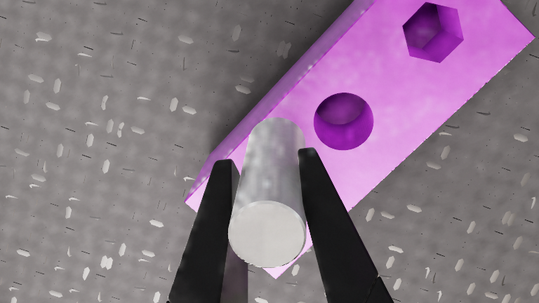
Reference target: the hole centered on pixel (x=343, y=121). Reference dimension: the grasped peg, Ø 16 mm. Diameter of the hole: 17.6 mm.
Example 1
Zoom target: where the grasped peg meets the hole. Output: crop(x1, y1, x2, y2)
crop(110, 0, 410, 300)
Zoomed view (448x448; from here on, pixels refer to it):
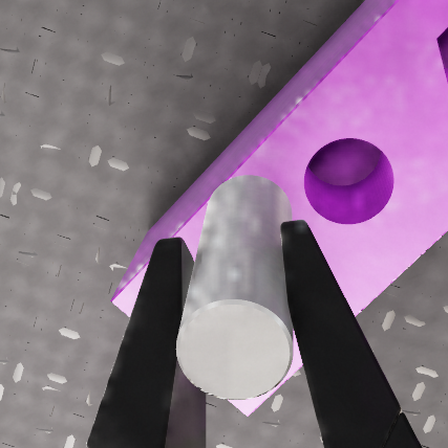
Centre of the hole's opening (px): (348, 182)
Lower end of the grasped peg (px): (249, 214)
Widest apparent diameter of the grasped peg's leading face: 85 px
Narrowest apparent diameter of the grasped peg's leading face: 78 px
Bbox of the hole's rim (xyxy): [303, 138, 394, 224]
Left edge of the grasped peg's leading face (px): (206, 214)
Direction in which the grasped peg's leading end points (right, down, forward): [0.05, -0.40, 0.92]
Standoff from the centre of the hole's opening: 11 mm
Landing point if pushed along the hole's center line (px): (252, 198)
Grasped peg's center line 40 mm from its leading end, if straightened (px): (233, 296)
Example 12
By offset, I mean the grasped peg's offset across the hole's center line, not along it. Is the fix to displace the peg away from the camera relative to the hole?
No
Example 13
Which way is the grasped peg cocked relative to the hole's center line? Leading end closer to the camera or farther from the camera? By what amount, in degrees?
Closer, 6°
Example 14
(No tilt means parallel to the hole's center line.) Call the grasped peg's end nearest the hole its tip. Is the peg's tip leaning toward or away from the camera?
It's leaning toward the camera.
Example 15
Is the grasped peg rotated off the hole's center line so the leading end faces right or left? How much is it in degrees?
Left, 1°
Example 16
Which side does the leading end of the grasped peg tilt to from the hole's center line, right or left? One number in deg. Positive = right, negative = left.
-1
